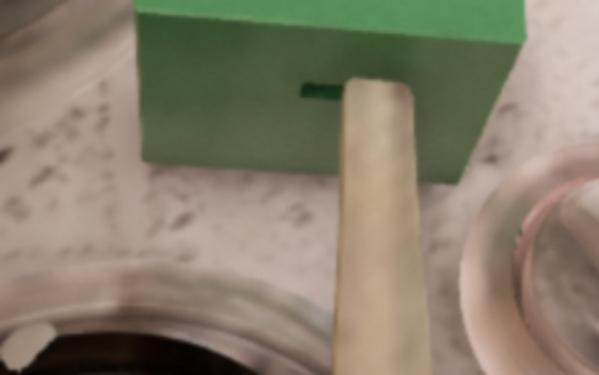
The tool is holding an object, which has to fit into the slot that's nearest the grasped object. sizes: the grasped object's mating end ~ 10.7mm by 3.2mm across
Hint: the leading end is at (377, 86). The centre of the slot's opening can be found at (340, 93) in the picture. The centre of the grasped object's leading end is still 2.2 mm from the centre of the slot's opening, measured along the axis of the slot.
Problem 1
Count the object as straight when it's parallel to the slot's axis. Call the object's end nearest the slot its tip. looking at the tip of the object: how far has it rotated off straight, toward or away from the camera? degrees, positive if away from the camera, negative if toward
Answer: +8°
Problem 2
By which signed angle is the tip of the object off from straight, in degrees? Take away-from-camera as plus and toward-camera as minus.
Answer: +8°
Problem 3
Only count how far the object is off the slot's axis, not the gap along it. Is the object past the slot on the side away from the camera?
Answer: No
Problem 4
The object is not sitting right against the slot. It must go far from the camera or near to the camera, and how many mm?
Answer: Far from the camera, by 7 mm.
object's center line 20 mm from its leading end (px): (375, 203)
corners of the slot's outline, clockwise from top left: (302, 82), (382, 88), (378, 103), (299, 97)
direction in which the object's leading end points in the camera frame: [0.01, -0.73, 0.68]
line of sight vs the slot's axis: 63°
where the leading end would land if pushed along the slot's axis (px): (377, 73)
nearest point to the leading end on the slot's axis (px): (340, 105)
